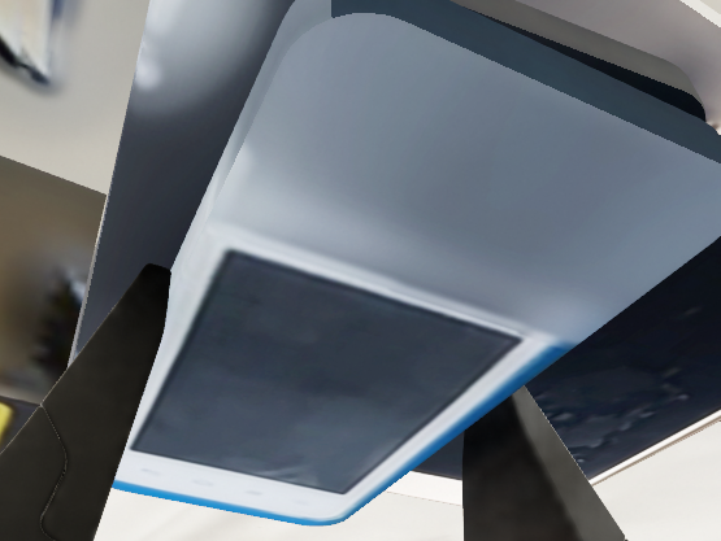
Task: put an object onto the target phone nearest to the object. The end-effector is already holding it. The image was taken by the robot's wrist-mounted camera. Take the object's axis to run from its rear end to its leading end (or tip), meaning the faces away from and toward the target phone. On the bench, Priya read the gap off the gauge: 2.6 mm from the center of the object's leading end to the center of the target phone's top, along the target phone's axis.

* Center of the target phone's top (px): [290, 342]
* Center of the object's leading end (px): [329, 333]
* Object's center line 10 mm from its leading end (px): [328, 380]
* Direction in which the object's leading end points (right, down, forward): [0.03, -0.79, 0.62]
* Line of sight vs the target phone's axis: 55 deg
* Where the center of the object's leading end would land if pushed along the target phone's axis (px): [328, 321]
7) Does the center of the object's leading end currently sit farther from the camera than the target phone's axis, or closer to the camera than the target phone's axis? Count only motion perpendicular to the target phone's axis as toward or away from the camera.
Closer
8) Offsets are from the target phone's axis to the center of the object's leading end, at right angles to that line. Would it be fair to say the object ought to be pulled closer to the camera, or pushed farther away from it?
pushed
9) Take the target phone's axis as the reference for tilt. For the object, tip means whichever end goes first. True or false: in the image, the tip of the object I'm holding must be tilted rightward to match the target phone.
False
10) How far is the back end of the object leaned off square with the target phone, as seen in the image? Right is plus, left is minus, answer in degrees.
-2°
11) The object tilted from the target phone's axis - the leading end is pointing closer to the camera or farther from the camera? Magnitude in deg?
Farther, 1 deg
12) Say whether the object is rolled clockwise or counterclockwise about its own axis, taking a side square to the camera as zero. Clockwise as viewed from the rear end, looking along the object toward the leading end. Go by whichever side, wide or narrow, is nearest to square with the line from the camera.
Clockwise
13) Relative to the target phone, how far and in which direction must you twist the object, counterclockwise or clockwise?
Twist it 3° counterclockwise.
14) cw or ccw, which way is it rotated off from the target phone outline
cw
